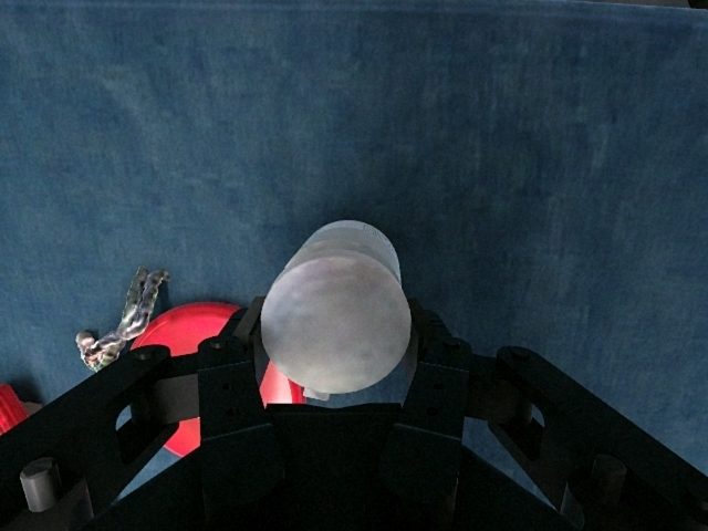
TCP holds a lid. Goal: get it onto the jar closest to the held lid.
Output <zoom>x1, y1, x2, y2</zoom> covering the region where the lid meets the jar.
<zoom>240, 190, 500, 450</zoom>
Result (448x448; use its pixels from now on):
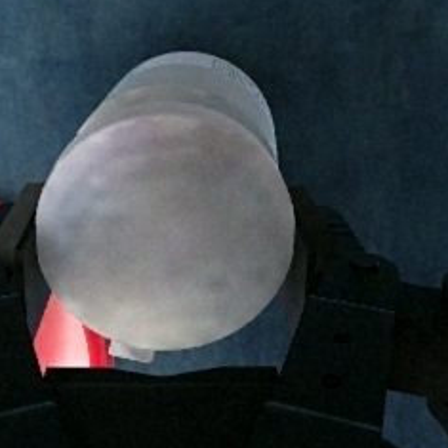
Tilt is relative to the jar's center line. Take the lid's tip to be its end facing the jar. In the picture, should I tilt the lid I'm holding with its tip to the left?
No
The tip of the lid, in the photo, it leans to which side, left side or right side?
left
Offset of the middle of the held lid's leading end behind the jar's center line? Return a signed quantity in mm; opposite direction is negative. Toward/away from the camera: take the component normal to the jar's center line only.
4
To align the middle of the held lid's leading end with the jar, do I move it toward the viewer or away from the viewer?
toward
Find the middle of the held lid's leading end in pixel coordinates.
(166, 218)
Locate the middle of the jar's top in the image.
(170, 190)
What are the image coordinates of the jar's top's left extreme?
(65, 159)
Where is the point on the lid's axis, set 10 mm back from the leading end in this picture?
(165, 239)
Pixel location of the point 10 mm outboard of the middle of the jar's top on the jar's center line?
(165, 208)
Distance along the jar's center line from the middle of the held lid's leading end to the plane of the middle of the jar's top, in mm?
7 mm
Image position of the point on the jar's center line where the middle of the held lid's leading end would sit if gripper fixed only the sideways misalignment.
(167, 202)
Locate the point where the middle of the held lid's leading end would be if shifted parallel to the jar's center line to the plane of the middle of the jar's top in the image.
(169, 206)
